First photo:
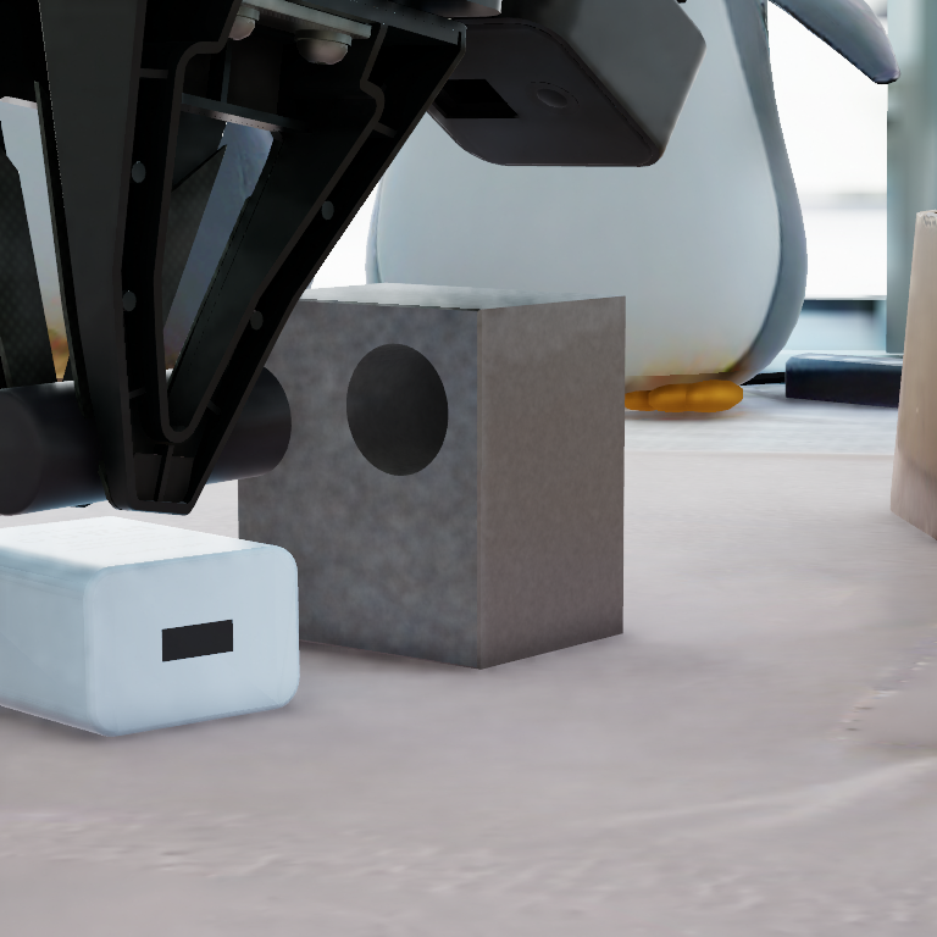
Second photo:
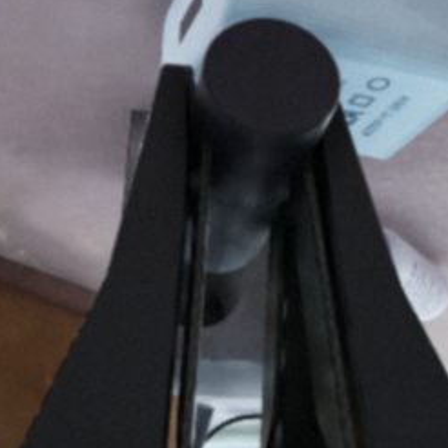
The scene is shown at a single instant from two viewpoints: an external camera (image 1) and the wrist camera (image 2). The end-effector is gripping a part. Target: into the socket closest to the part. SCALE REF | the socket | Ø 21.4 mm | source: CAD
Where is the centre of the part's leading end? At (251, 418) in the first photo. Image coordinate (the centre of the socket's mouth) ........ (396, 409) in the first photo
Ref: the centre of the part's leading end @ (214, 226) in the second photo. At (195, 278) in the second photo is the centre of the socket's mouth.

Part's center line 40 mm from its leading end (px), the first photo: (56, 445)
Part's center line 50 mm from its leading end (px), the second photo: (272, 75)
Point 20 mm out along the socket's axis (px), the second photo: (206, 246)
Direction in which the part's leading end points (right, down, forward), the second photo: [-0.19, 0.49, 0.85]
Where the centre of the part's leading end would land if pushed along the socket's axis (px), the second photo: (193, 285)
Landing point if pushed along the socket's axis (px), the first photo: (398, 399)
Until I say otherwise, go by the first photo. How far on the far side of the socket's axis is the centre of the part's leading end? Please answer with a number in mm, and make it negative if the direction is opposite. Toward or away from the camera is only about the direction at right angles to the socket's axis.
-0.6
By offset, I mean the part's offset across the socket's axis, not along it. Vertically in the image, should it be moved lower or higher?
Lower
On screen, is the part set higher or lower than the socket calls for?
higher
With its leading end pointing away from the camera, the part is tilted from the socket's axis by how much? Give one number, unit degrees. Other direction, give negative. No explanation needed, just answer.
-1
